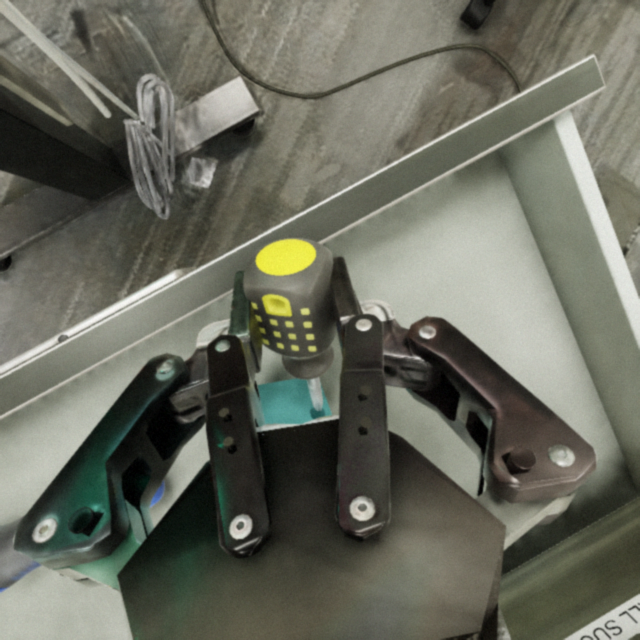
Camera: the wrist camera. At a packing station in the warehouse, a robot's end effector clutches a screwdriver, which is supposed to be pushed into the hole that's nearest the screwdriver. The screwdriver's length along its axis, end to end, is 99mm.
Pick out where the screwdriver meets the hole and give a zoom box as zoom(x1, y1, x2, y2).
zoom(270, 360, 370, 460)
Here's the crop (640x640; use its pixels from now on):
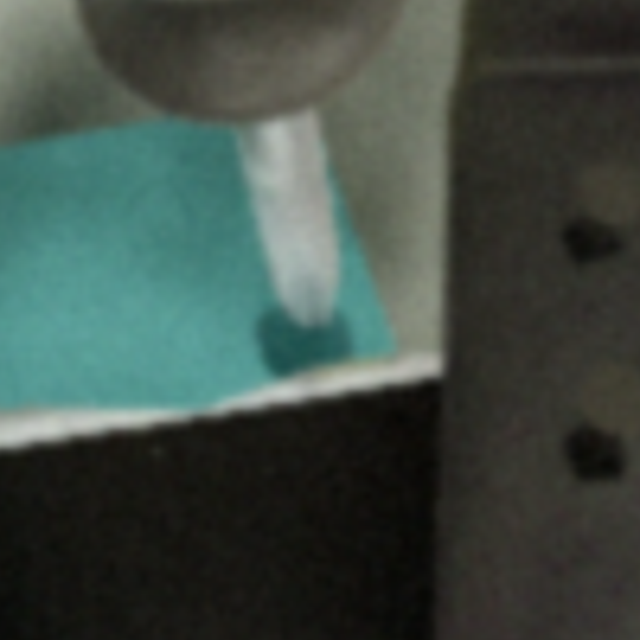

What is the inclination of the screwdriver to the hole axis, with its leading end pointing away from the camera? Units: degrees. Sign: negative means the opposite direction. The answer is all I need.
+3

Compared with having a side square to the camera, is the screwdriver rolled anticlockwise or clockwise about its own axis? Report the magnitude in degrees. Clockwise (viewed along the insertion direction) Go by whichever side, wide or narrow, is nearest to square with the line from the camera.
Unclear from this view: probably between 31 deg clockwise and 3 deg clockwise. A closer look or another angle would help.

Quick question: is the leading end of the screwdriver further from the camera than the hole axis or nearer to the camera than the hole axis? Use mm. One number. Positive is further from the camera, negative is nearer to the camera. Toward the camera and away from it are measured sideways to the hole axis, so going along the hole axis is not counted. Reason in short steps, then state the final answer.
Leading end at [316, 317], hole at [304, 340]
Gap along the axis ≈ 3.1 mm
Pushed straight in, it lands at [313, 340]
Its miss has a component of 1.9 px further from the camera
Scale that way ≈ 10.18 px/mm
Offset = 1.9 / 10.18 = 0.2 mm
Answer: +0.2

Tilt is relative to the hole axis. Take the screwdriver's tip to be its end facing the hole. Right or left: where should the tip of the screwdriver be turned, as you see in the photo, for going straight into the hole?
left

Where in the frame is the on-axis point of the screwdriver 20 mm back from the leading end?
[283, 169]

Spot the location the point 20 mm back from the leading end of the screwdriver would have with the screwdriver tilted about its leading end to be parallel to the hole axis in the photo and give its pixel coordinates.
[336, 160]
